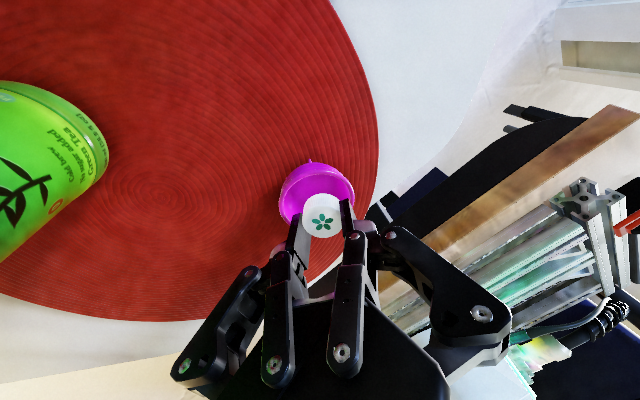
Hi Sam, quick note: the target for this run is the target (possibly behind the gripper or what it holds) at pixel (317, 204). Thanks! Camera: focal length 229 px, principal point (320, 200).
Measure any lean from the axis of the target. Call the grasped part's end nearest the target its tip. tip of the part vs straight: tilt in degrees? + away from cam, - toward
+6°
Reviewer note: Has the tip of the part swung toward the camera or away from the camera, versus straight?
The tip has swung 6° away from the camera.
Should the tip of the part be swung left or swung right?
It should be swung left.
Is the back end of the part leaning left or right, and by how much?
Left, 11°
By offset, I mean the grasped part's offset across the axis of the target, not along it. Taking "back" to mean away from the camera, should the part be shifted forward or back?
forward
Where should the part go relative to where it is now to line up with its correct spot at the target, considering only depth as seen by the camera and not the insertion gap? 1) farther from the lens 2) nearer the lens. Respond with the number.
2
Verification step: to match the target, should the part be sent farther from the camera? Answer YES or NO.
NO
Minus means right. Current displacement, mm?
-2.7 mm
